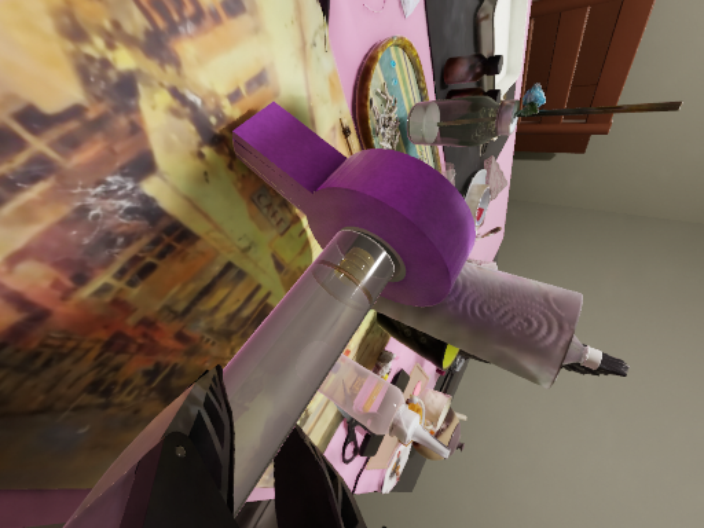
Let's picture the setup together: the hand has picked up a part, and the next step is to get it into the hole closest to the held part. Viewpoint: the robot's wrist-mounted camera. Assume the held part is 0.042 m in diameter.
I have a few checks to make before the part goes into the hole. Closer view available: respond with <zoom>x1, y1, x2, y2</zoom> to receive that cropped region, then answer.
<zoom>140, 190, 460, 510</zoom>
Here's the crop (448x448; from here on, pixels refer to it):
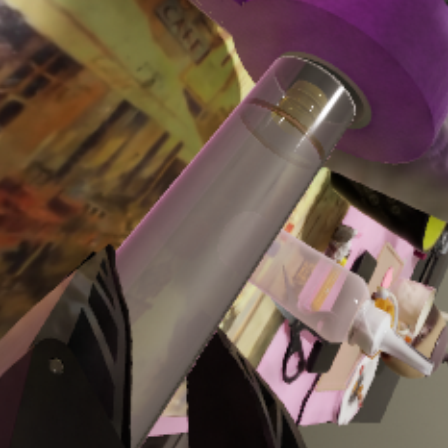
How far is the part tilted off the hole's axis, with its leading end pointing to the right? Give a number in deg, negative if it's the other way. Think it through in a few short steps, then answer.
Leading end at [312, 92]
50 mm back along its center line: [243, 186]
If it were straight, that would be at [242, 185]
The difference has a component of 1.0 px to the right
At about 2.63 px/mm, that's 1.0 / 2.63 = 0.4 mm
Its tail end leans asin(0.4 / 50) = 0° that way
=> 0
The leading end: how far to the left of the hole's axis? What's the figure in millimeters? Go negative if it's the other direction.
3.4
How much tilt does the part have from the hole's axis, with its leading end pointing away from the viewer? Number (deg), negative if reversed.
1
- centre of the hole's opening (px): [321, 92]
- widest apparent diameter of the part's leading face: 97 px
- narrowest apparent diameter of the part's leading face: 46 px
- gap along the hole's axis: 5.1 mm
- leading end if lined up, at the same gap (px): [315, 100]
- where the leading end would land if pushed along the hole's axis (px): [318, 83]
